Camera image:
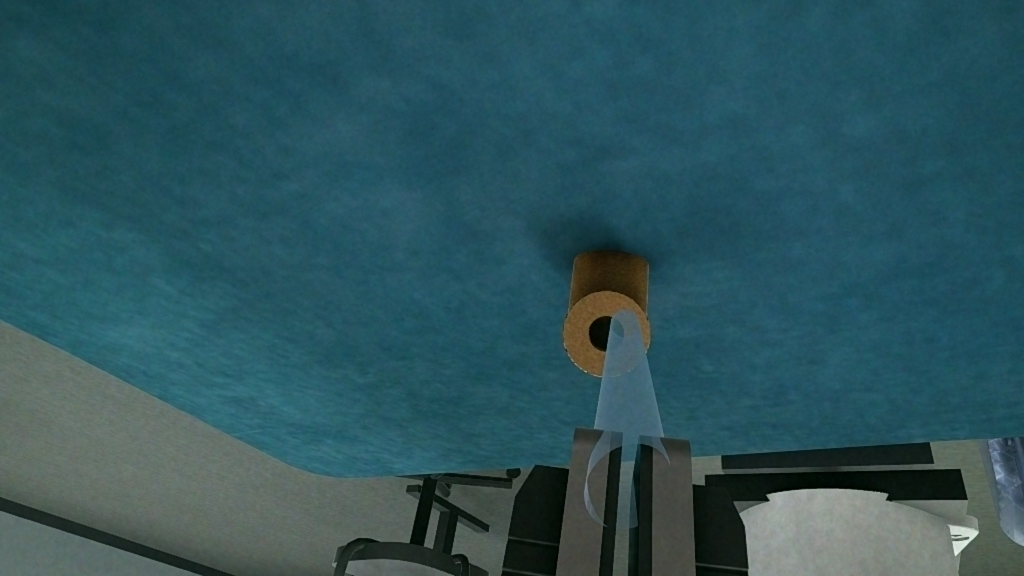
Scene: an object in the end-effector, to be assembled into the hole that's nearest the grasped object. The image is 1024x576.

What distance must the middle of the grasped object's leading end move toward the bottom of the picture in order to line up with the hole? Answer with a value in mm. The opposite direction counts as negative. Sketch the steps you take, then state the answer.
Leading end at x=624, y=323, hole at x=606, y=333
Gap along the axis ≈ 9.0 mm
Pushed straight in, it lands at x=624, y=322
Its miss has a component of 11.5 px toward the top of the picture
Scale that way ≈ 2.47 px/mm
Offset = 11.5 / 2.47 = 4.7 mm
=> +4.7
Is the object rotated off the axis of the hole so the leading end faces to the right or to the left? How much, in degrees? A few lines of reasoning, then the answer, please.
Leading end at x=624, y=323
50 mm back along its center line: x=625, y=341
If it were straight, that would be at x=629, y=330
The difference has a component of 4.2 px to the left
At about 3.21 px/mm, that's 4.2 / 3.21 = 1.3 mm
Its tail end leans asin(1.3 / 50) = 1° that way, so its leading end points to the right
=> right, 1°
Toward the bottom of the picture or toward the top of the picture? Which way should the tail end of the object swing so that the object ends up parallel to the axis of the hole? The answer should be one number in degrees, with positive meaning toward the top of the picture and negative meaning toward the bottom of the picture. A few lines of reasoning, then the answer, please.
Leading end at x=624, y=323
50 mm back along its center line: x=625, y=341
If it were straight, that would be at x=629, y=330
The difference has a component of 10.7 px toward the bottom of the picture
At about 3.16 px/mm, that's 10.7 / 3.16 = 3.4 mm
Its tail end leans asin(3.4 / 50) = 4° that way, so its leading end points toward the top of the picture
=> +4
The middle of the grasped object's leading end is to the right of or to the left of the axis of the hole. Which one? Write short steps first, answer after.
Leading end at x=624, y=323, hole at x=606, y=333
Gap along the axis ≈ 9.0 mm
Pushed straight in, it lands at x=624, y=322
Its miss has a component of 18.1 px to the right
Scale that way ≈ 2.5 px/mm
Offset = 18.1 / 2.5 = 7.2 mm
=> right
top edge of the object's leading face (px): x=624, y=309
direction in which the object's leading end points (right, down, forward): [0.16, -0.06, 0.98]
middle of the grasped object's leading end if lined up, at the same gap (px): x=606, y=335
